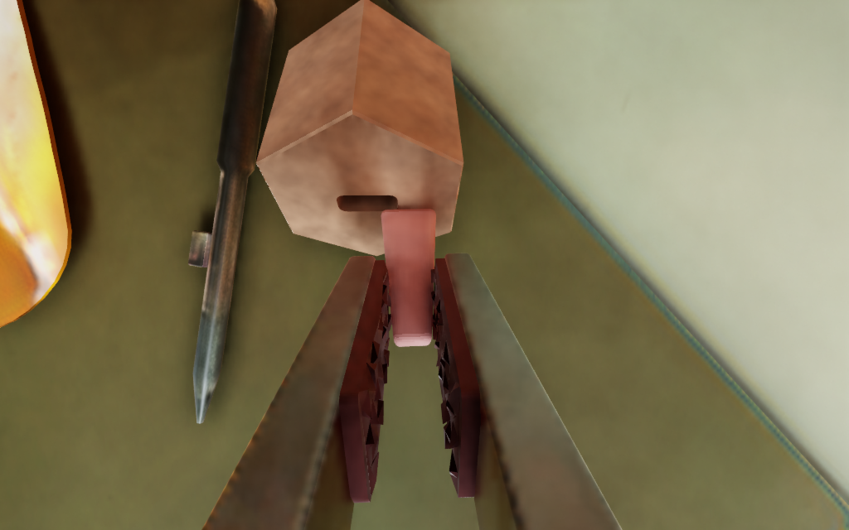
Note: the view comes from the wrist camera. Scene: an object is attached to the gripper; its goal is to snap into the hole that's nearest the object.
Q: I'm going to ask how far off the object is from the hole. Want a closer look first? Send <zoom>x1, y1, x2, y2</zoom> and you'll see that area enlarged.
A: <zoom>290, 130, 510, 350</zoom>
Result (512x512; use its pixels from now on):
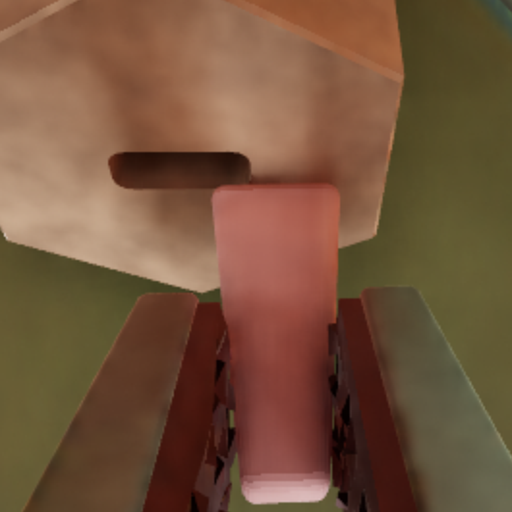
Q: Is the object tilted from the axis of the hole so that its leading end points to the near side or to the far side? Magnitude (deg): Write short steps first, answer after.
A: Leading end at (275, 192)
30 mm back along its center line: (285, 455)
If it were straight, that would be at (279, 454)
The difference has a component of 0.5 px to the far side
At about 3.8 px/mm, that's 0.5 / 3.8 = 0.1 mm
Its back end leans asin(0.1 / 30) = 0° that way
So: 0 degrees
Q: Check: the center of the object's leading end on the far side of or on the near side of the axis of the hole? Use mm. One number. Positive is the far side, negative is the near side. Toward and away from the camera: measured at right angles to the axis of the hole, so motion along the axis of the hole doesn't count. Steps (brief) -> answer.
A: Leading end at (275, 192), hole at (180, 171)
Gap along the axis ≈ 0.8 mm
Pushed straight in, it lands at (275, 187)
Its miss has a component of 11.9 px to the far side
Scale that way ≈ 5.92 px/mm
Offset = 11.9 / 5.92 = 2.0 mm
So: 2.0
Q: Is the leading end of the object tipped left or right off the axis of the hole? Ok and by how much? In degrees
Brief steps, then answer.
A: Leading end at (275, 192)
30 mm back along its center line: (285, 455)
If it were straight, that would be at (279, 454)
The difference has a component of 5.9 px right
At about 11.02 px/mm, that's 5.9 / 11.02 = 0.5 mm
Its back end leans asin(0.5 / 30) = 1° that way, so its leading end points left
So: 1 degree left
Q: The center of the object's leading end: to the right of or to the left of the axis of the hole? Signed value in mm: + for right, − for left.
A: 10.2
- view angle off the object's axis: 52 degrees
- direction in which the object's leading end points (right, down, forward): [-0.05, -0.87, 0.49]
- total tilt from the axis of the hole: 1 degree
